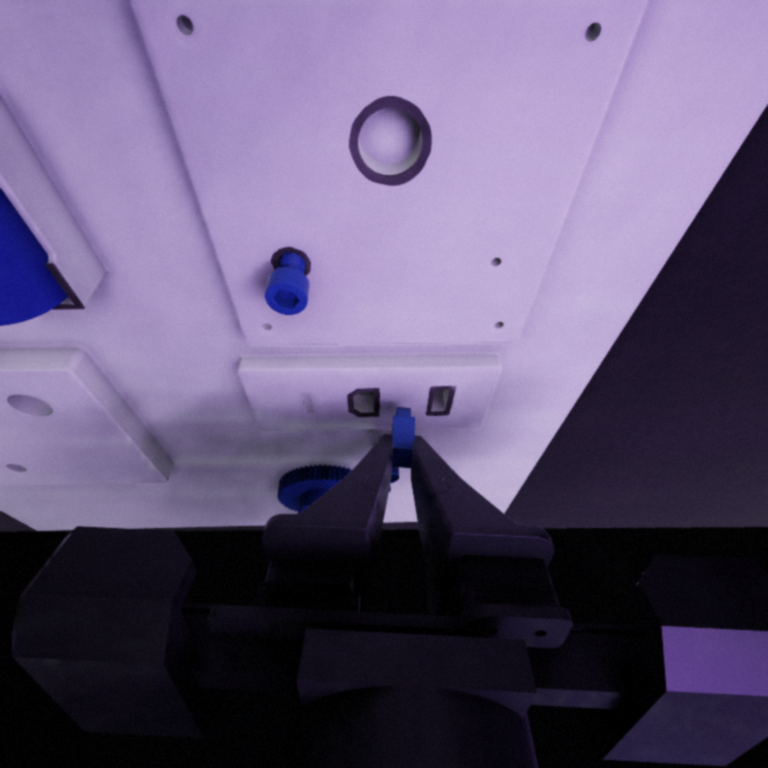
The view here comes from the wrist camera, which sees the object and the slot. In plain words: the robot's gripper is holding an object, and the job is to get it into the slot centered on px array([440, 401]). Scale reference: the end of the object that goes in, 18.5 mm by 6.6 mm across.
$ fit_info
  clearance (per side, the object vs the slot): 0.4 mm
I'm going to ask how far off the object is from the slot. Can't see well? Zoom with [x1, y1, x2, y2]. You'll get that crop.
[330, 340, 500, 510]
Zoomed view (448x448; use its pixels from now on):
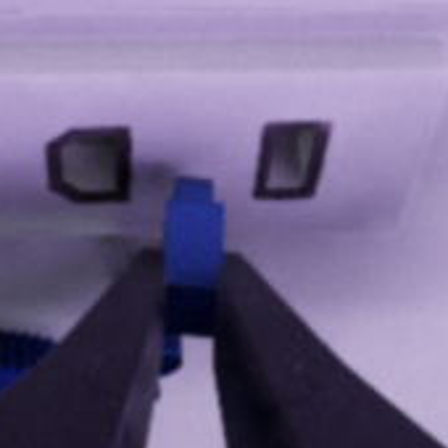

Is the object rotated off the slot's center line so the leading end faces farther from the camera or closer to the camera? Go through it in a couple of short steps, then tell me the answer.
If it were straight, the object would be seen about 57° from end-on
It's seen about 33° from end-on
Its tail end leans 57 - 33 = 24° closer to the camera, so its leading end points farther from the camera
Final answer: farther

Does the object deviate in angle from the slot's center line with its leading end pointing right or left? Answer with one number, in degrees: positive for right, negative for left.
1

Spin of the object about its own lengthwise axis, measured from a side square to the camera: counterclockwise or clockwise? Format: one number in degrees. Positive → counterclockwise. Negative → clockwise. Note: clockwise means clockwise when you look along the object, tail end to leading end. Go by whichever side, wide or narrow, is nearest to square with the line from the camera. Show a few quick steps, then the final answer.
Across its leading end, its midline runs from (170, 220) to (207, 223)
Square to the camera, that would run from (170, 221) to (207, 221)
So it's rolled about 6° clockwise
Final answer: -6
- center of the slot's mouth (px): (290, 162)
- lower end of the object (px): (189, 221)
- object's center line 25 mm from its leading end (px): (189, 308)
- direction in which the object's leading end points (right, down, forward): [0.03, -0.47, 0.88]
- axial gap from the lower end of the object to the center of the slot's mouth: 11.1 mm
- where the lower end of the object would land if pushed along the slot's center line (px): (185, 171)
